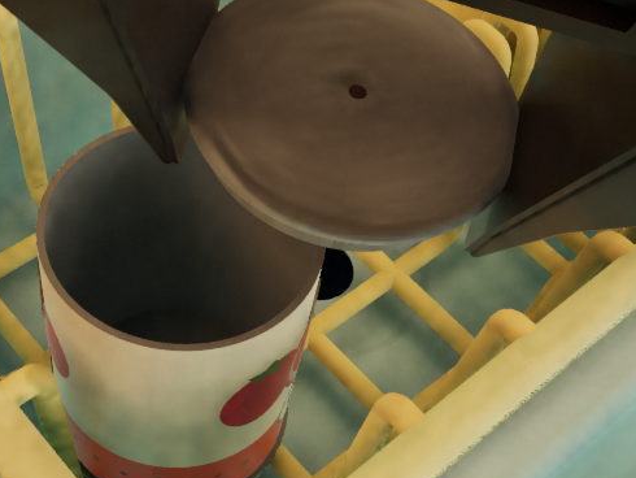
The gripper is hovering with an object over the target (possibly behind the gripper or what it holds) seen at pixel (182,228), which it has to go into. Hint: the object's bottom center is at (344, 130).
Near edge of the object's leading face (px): (333, 250)
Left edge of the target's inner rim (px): (46, 209)
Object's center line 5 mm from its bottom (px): (352, 105)
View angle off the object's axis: 43 degrees
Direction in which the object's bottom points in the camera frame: [-0.12, 0.48, 0.87]
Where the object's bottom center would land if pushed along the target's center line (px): (324, 217)
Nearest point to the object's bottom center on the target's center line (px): (186, 141)
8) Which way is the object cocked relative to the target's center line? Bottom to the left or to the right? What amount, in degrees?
4 degrees left
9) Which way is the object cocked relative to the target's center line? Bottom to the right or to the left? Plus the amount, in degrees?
4 degrees left
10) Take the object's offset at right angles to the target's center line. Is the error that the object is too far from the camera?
Yes
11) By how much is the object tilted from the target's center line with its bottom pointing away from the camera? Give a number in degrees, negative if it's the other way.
1
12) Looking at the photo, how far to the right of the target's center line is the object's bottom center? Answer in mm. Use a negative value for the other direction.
21.4
